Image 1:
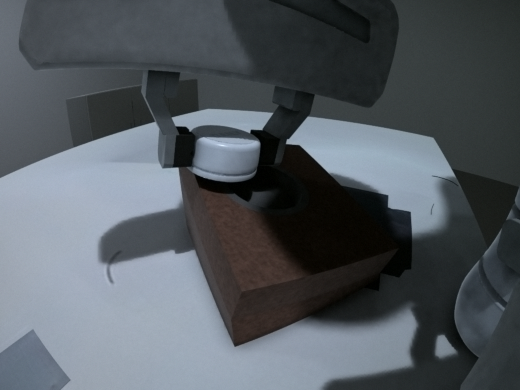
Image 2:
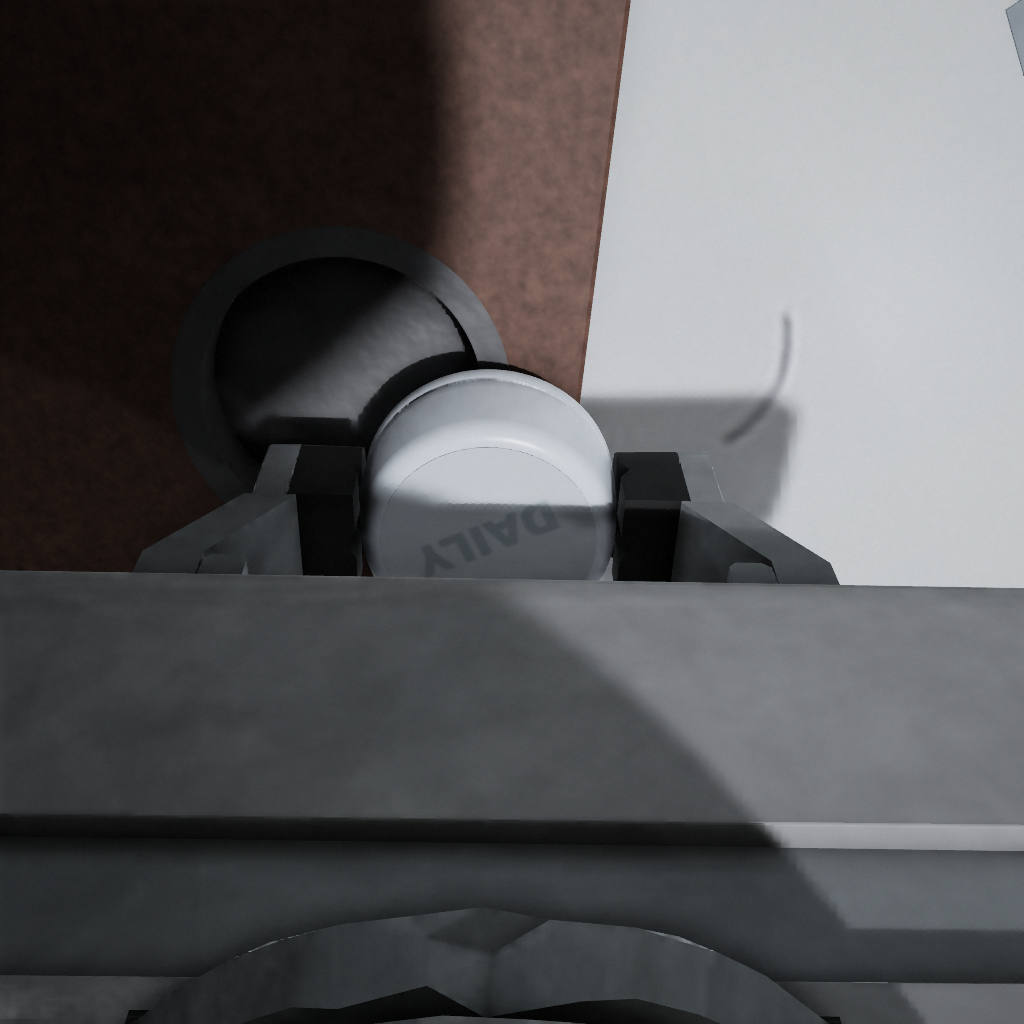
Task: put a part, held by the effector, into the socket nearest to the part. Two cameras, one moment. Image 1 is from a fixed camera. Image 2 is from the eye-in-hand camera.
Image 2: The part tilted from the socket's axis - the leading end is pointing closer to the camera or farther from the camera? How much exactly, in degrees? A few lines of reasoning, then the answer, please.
If it were straight, the part would be seen about 22° from end-on
It's seen about 30° from end-on
Its back end leans 30 - 22 = 8° farther from the camera, so its leading end points closer to the camera
So: Closer, 8 degrees
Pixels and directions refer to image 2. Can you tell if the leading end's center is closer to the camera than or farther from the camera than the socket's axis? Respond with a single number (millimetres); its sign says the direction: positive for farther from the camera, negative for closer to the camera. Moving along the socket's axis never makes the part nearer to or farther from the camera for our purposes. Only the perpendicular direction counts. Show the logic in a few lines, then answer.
Image 2: leading end at (489, 481), socket at (342, 398)
Image 1: leading end at (220, 166), socket at (264, 183)
Let g be the gap along the axis, d the offset away from image 2's camera, and s the offset to the right in image 2
s ≈ 25.3 mm
In image 2 it looks 5.1 mm out along the axis: 0.33 g + 0.92 d - 0.2 s = 5.1
In image 1 it looks 1.9 mm out along the axis: 0.86 g + 0.44 d - 0.27 s = 1.9
Solving: g = 5.5 mm, d = 9.1 mm
So: +9.1
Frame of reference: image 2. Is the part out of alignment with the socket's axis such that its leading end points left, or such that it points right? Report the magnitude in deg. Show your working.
Leading end at (489, 481)
10 mm back along its center line: (488, 512)
If it were straight, that would be at (490, 505)
The difference has a component of 0.5 px left
At about 6.42 px/mm, that's 0.5 / 6.42 = 0.1 mm
Its back end leans asin(0.1 / 10) = 1° that way, so its leading end points right
So: Right, 1 degree
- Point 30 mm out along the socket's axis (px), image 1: (279, 136)
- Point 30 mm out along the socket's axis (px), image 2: (320, 465)
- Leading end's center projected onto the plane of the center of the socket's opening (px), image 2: (488, 468)
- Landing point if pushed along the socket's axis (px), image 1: (218, 174)
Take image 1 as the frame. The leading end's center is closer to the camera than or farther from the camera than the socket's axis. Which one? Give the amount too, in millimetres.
Closer, 2.7 mm
